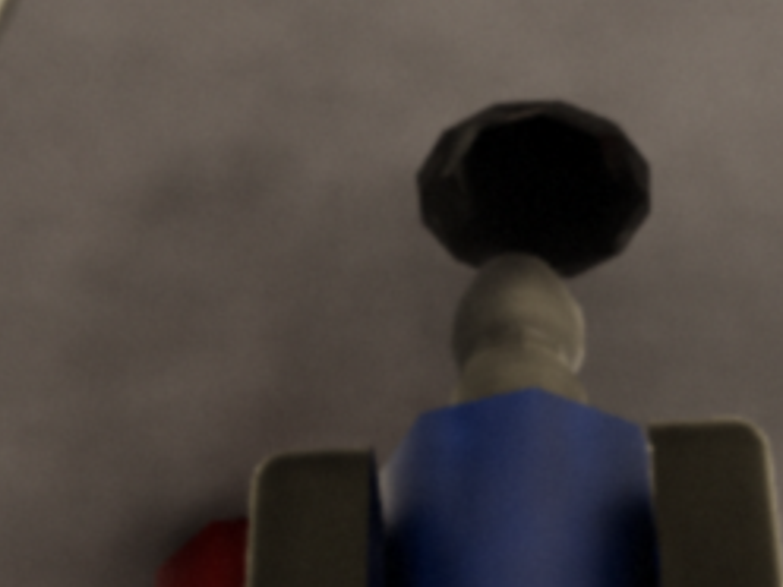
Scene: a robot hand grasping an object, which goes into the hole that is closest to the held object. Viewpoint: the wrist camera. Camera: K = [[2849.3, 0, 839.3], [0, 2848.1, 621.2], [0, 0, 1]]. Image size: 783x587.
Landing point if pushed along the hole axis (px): (510, 164)
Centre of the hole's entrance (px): (534, 193)
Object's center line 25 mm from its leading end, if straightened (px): (528, 578)
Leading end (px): (515, 280)
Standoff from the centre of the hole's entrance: 11.2 mm
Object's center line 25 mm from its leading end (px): (523, 580)

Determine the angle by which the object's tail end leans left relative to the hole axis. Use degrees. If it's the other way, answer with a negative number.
1

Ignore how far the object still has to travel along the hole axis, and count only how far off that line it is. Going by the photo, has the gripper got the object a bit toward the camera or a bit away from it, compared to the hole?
A bit toward the camera, 2.4 mm.

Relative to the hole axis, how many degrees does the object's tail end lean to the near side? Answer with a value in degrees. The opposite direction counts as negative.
0
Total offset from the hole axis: 2.8 mm
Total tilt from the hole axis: 1°
